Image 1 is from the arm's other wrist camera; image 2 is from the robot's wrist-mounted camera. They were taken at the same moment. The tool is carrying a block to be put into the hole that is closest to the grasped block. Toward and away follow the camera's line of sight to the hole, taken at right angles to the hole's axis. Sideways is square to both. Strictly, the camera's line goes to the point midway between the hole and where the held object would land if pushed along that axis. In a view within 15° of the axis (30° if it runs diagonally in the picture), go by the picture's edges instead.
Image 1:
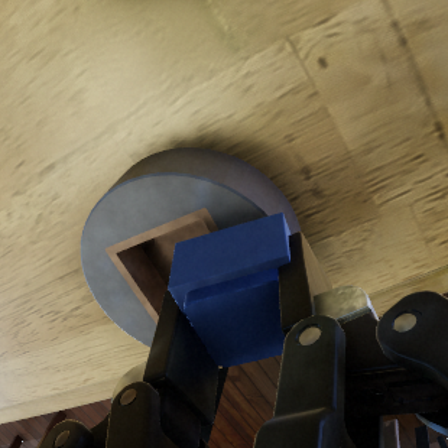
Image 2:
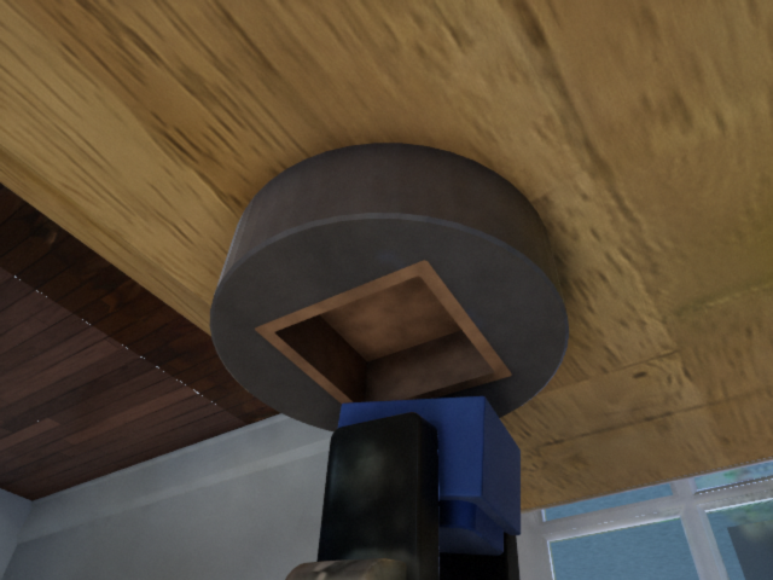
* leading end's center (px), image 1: (246, 269)
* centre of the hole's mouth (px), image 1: (183, 279)
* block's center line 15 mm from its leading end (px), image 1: (246, 305)
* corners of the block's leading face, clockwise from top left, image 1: (174, 242), (282, 211), (312, 293), (215, 318)
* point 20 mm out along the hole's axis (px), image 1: (165, 318)
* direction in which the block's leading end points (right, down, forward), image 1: [-0.04, -0.57, 0.82]
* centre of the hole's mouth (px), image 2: (387, 352)
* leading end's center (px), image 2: (434, 427)
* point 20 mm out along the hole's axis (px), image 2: (383, 440)
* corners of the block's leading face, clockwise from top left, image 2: (340, 402), (484, 395), (520, 449), (396, 451)
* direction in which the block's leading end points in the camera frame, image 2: [0.12, -0.83, 0.54]
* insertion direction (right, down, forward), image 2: [0.04, -0.73, 0.69]
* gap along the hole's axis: 0.0050 m
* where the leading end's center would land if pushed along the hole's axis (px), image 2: (434, 407)
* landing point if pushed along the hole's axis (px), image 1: (249, 260)
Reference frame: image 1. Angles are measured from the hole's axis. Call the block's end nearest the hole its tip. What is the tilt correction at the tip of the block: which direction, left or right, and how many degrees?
Right, 12°
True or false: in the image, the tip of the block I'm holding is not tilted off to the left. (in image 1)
False
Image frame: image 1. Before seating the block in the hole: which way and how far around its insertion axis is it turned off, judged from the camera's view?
clockwise 9°
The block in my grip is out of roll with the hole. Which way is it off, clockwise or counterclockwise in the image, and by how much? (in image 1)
Clockwise, by 9°.
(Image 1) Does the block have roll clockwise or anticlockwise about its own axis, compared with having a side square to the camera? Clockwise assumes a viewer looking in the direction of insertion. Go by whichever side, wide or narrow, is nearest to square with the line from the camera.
anticlockwise
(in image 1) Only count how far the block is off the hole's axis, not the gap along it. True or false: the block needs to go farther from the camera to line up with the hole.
True
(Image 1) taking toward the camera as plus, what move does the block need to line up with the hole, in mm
-15.9 mm
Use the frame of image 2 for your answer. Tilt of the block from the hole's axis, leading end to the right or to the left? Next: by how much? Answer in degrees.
right, 5°
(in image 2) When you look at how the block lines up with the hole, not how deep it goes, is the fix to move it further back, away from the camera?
No
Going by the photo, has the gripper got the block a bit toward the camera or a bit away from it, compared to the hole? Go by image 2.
A bit away from the camera, 20.7 mm.
